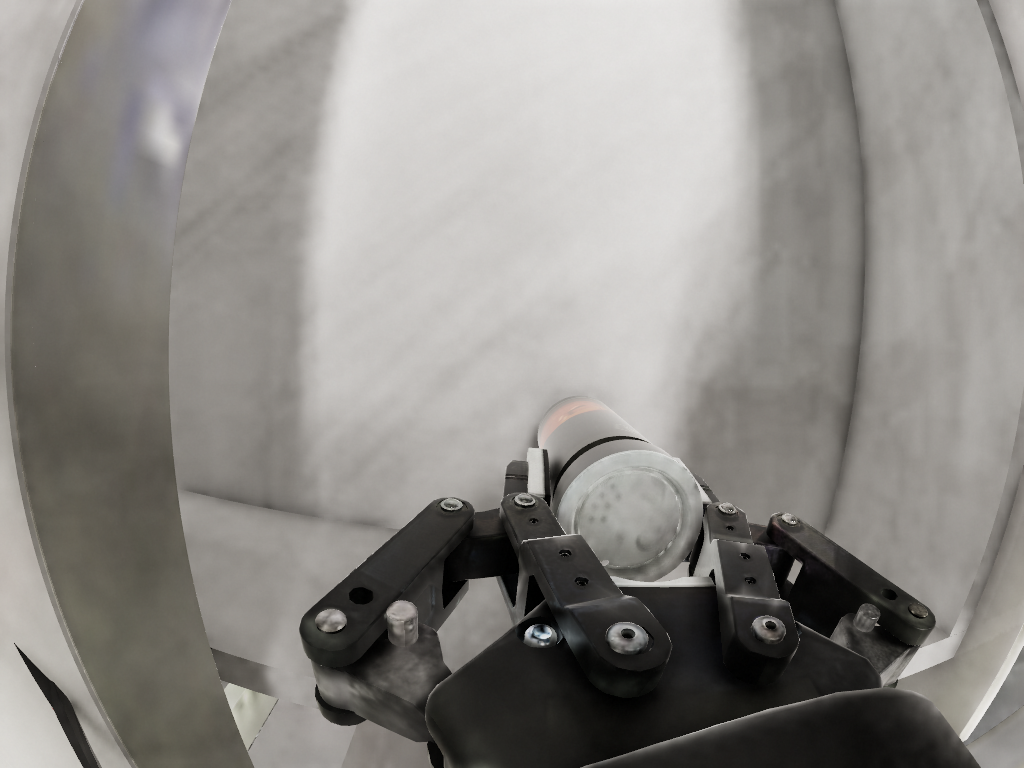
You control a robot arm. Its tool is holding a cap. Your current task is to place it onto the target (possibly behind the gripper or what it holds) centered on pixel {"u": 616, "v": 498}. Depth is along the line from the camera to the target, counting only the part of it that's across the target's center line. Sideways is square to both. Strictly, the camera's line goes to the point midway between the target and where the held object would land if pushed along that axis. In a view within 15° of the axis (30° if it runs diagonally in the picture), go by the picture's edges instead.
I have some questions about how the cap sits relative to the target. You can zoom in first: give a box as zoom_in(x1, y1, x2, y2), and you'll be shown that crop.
zoom_in(480, 380, 750, 650)
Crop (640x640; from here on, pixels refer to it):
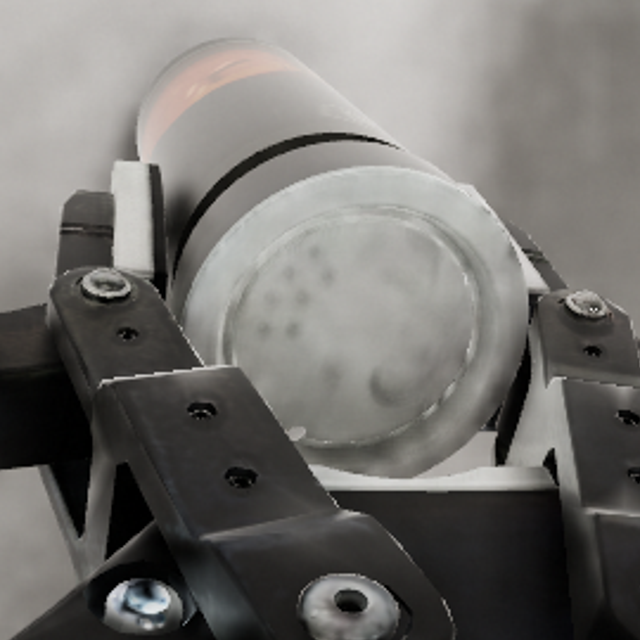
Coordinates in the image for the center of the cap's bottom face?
(336, 301)
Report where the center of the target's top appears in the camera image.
(323, 279)
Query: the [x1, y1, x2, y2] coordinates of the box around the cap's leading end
[171, 141, 493, 444]
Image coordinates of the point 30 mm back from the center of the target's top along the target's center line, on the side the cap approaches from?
(380, 380)
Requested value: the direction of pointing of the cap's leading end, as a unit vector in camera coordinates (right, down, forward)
[0.02, -0.12, 0.99]
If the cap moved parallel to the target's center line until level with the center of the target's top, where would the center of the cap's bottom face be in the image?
(317, 267)
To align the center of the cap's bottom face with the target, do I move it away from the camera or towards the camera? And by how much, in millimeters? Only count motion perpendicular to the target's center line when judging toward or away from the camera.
Away, 2.1 mm
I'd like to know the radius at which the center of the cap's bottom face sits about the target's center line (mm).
2.1 mm
